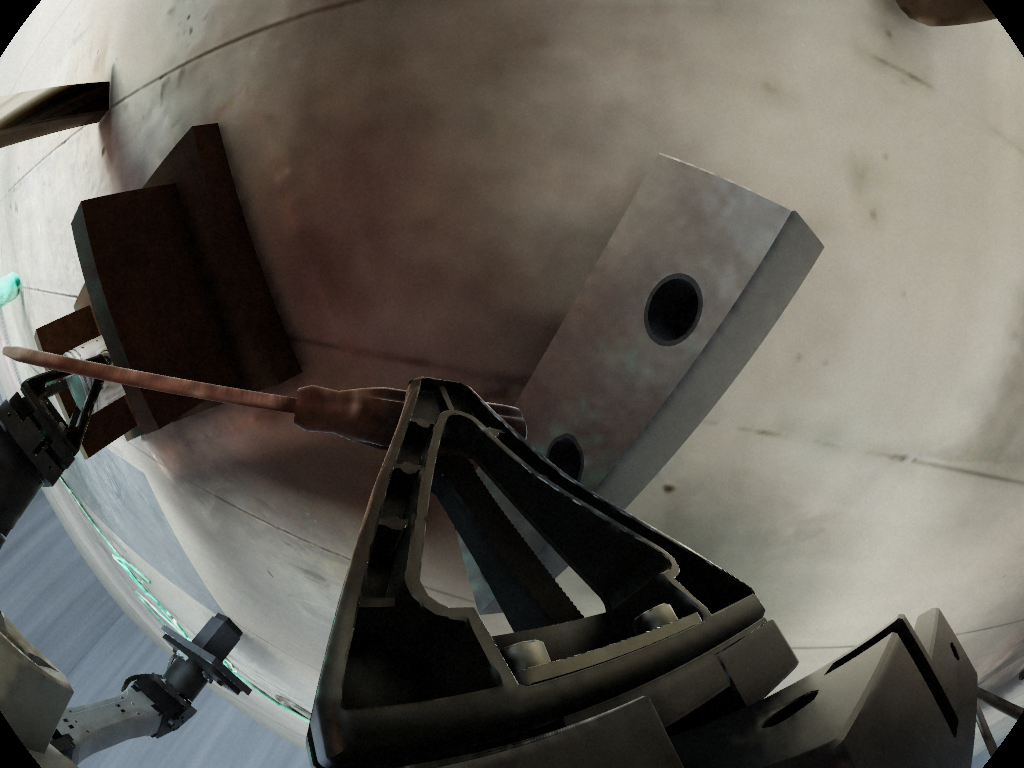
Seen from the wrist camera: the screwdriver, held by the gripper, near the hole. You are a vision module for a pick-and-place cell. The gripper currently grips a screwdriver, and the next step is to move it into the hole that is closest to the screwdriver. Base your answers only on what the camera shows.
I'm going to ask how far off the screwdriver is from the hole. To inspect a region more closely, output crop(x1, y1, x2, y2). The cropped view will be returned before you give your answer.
crop(250, 270, 580, 600)
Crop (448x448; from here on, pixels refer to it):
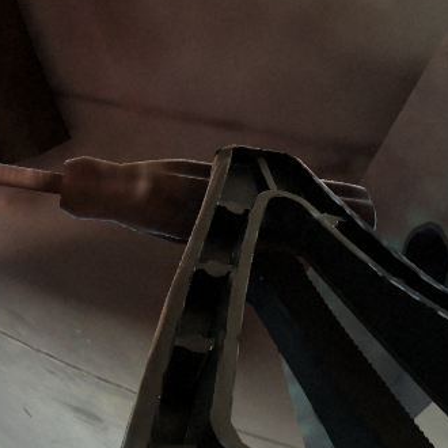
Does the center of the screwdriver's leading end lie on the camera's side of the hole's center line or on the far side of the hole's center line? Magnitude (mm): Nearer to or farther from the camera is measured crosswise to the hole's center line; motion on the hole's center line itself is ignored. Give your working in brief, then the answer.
Leading end at (363, 223), hole at (424, 265)
Gap along the axis ≈ 14.2 mm
Pushed straight in, it lands at (422, 230)
Its miss has a component of 5.4 px away from the camera
Scale that way ≈ 3.02 px/mm
Offset = 5.4 / 3.02 = 1.8 mm
Answer: 1.8 mm to the far side
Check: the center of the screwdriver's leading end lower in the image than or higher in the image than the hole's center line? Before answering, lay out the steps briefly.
Leading end at (363, 223), hole at (424, 265)
Gap along the axis ≈ 14.2 mm
Pushed straight in, it lands at (422, 230)
Its miss has a component of 33.9 px up in the image
Scale that way ≈ 4.94 px/mm
Offset = 33.9 / 4.94 = 6.9 mm
Answer: Higher
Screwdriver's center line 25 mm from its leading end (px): (238, 209)
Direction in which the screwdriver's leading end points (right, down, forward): [0.86, 0.15, 0.48]
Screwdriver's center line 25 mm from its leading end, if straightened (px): (238, 207)
